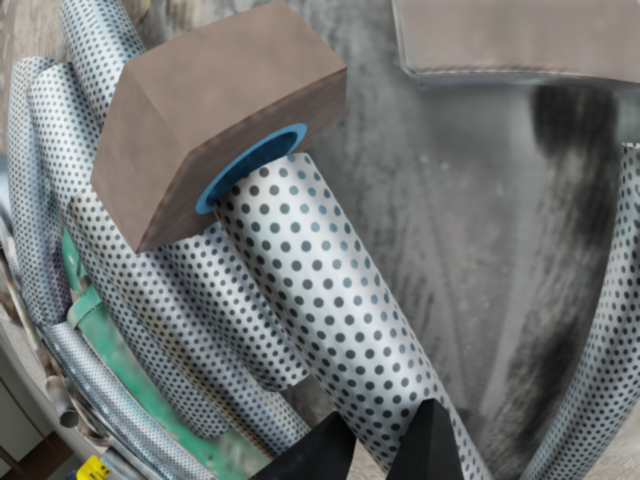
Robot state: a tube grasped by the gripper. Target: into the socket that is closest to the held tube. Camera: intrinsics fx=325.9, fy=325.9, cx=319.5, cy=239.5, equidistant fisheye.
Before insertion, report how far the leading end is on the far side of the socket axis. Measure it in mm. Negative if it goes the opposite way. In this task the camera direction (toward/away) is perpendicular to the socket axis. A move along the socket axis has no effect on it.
2.4

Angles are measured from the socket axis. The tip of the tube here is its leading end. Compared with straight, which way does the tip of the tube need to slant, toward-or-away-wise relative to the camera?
Toward the camera

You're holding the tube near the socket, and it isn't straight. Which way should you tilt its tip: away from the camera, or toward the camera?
toward

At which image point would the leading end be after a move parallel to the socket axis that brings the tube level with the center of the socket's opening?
(252, 172)

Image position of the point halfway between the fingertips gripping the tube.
(391, 409)

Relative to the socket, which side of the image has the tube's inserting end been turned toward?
Right

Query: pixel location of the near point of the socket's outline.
(243, 158)

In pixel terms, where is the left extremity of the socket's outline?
(208, 206)

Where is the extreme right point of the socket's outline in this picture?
(297, 135)

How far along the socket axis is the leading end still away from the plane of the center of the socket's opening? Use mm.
4.6 mm

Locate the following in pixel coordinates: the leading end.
(261, 184)

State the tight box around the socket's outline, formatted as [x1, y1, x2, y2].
[205, 131, 297, 206]

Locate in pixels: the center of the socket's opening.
(252, 170)

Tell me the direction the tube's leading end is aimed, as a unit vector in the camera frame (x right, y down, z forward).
[-0.51, -0.86, 0.00]

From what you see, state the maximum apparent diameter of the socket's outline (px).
116 px

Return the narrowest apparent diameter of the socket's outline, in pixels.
26 px
